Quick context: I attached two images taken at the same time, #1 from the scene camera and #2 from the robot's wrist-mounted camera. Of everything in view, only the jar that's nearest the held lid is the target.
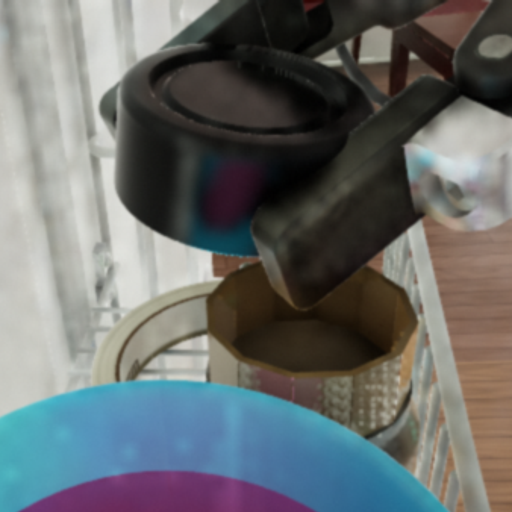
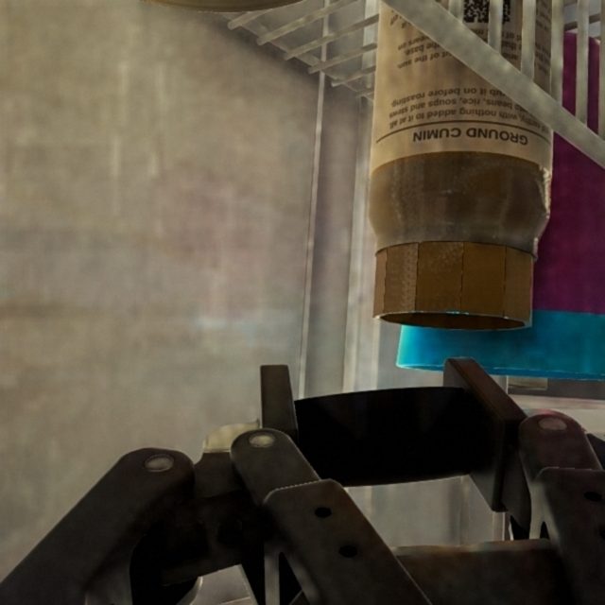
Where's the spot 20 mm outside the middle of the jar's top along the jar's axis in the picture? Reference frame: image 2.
(447, 405)
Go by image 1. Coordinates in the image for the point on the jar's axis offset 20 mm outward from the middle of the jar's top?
(311, 215)
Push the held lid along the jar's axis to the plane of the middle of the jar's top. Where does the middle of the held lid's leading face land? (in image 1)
(234, 274)
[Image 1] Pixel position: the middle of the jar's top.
(308, 309)
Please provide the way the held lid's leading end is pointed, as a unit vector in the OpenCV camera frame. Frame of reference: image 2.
[-0.08, -0.97, 0.22]
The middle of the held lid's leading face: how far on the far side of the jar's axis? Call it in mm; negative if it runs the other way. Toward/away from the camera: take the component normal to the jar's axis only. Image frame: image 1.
11.5
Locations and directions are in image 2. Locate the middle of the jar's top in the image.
(451, 322)
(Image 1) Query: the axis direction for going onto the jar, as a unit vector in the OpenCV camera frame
[0.12, 0.82, 0.55]
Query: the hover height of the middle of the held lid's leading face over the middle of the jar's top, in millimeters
19.5 mm
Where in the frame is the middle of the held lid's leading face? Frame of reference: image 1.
(231, 187)
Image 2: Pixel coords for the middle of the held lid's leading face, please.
(373, 397)
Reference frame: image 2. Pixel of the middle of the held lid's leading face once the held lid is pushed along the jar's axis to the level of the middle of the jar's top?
(378, 317)
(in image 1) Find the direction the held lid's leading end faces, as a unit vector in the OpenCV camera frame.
[-0.05, 0.79, 0.61]
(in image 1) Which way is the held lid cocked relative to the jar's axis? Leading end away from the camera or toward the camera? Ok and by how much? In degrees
away, 2 degrees
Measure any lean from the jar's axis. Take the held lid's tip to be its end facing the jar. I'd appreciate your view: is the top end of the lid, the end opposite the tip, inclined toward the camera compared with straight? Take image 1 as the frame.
Yes
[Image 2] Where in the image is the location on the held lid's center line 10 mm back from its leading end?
(377, 438)
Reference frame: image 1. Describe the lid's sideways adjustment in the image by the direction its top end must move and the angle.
Left, 11°
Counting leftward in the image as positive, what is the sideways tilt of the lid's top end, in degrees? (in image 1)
-11°
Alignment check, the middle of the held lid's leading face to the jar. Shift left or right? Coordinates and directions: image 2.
right
